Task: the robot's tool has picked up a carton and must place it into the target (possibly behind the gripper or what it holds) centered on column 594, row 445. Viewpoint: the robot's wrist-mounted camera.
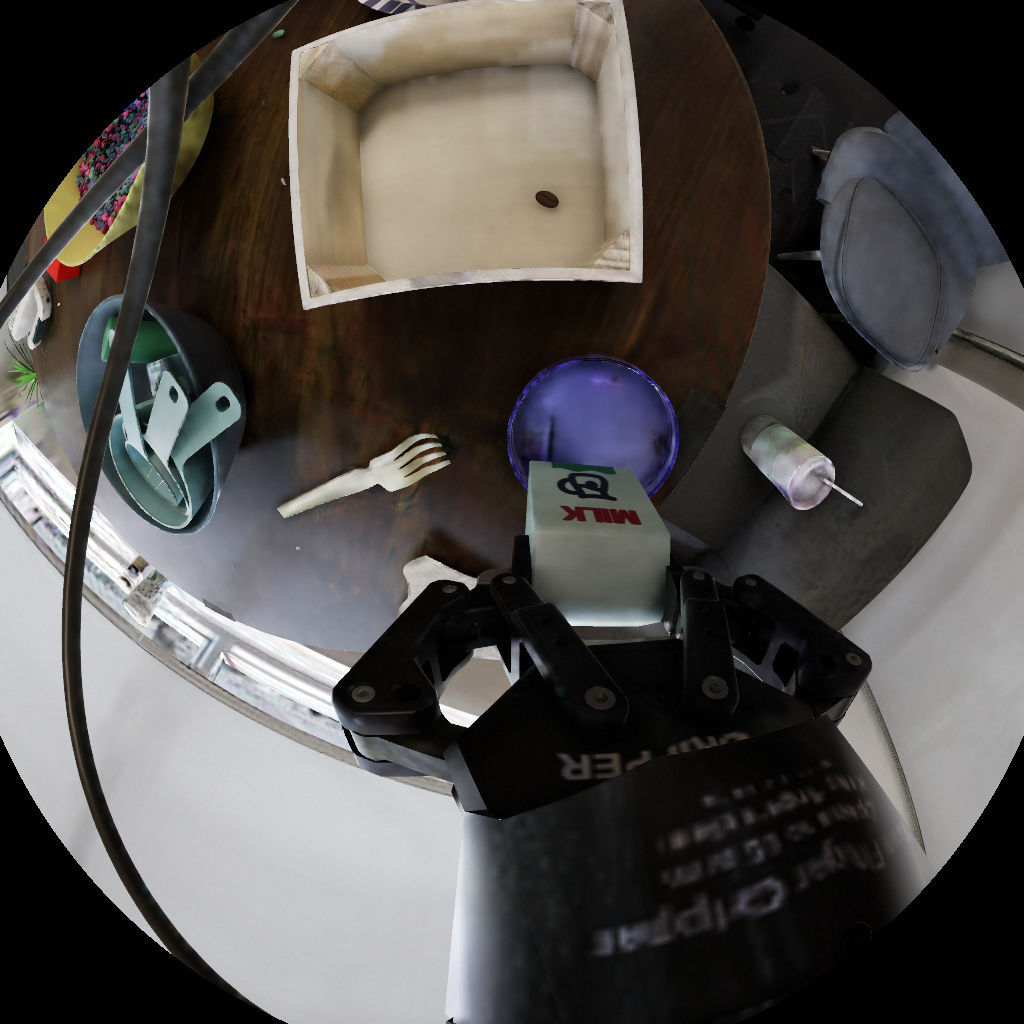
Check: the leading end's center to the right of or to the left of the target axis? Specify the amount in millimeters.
left, 15 mm

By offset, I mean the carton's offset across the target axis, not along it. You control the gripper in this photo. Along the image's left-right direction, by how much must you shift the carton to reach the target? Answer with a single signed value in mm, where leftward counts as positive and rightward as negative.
-15 mm

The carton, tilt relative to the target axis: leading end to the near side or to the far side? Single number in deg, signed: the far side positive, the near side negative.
1

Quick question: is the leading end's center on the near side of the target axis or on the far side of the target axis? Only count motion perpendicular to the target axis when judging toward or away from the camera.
far side

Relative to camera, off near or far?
Far
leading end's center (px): (576, 508)
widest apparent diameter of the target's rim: 166 px
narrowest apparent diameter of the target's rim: 154 px
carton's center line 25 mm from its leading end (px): (582, 537)
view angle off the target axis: 25°
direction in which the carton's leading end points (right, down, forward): [0.03, -0.54, 0.84]
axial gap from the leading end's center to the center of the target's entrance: 26 mm
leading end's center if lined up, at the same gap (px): (600, 468)
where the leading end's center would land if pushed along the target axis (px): (573, 482)
